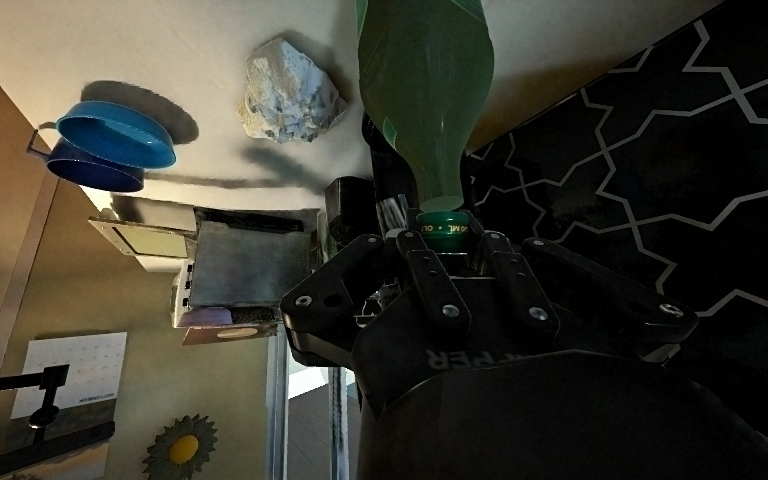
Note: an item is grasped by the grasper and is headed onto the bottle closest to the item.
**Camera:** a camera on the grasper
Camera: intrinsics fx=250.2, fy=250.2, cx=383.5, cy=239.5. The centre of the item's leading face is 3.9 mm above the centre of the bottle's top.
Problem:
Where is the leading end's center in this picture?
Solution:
(441, 215)
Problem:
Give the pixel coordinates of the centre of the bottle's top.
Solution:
(441, 205)
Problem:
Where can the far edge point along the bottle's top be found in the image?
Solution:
(442, 212)
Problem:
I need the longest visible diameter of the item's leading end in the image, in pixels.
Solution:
53 px
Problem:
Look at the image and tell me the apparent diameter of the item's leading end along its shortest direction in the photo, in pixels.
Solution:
9 px
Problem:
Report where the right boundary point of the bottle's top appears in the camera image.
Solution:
(464, 201)
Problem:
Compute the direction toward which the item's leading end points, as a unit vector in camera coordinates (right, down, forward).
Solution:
[0.02, -1.00, 0.07]
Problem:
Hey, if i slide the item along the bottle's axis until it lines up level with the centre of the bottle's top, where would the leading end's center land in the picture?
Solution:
(440, 209)
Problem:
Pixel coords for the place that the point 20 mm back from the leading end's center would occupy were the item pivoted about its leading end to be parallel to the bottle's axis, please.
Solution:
(446, 247)
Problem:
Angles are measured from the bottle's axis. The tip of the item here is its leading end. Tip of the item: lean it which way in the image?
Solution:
Left
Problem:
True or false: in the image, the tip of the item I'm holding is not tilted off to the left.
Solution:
True
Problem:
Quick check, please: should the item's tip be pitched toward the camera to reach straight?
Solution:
No
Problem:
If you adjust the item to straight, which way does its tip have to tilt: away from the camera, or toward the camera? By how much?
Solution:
Away from the camera, 10 degrees
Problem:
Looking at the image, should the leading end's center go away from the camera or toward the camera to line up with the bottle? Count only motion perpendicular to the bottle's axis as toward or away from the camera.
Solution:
toward
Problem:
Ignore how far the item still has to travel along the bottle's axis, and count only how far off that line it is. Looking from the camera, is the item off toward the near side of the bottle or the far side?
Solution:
Far side
